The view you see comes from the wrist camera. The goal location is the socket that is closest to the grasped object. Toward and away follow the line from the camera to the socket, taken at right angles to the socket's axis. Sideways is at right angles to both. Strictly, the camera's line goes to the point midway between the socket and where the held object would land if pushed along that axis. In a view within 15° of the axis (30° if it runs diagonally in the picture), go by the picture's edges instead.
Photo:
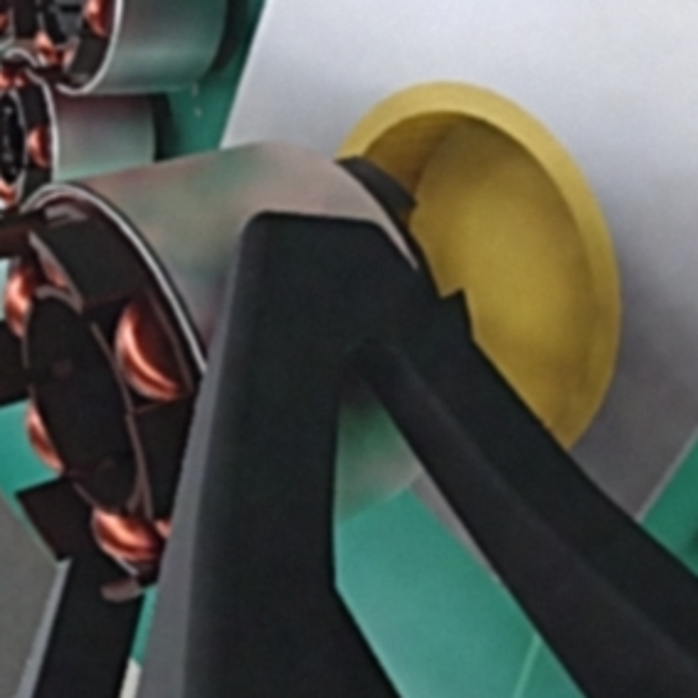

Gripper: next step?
Swing the grasped object's tail end 6° toward the top of the picture, pivoting on its leading end. Shift the grasped object 3.2 mm to the far side. Then slide it straight in.
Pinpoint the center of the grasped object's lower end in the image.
(347, 311)
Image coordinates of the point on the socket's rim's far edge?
(339, 312)
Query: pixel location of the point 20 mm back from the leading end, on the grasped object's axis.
(212, 359)
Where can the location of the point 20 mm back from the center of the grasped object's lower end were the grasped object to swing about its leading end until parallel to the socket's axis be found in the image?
(210, 341)
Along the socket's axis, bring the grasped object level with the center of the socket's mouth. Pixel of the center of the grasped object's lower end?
(464, 281)
